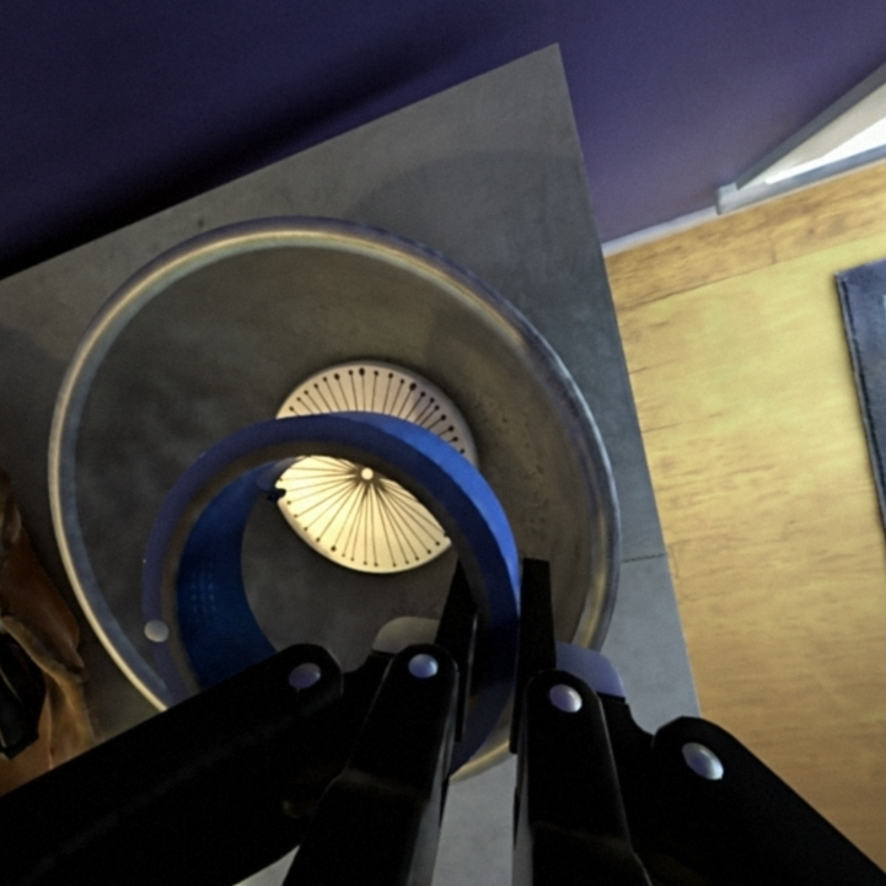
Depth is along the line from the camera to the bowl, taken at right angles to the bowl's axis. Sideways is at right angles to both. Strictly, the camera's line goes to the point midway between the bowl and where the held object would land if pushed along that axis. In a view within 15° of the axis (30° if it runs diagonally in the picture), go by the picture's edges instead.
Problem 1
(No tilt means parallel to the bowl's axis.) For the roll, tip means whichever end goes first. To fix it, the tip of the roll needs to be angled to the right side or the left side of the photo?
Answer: It needs to be angled to the left side.

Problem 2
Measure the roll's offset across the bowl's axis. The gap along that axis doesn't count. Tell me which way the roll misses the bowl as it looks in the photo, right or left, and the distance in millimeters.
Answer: Right, 18.9 millimeters

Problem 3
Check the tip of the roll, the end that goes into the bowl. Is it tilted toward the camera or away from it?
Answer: Away from it

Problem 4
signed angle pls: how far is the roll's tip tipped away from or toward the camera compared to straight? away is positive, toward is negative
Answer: +5.4°
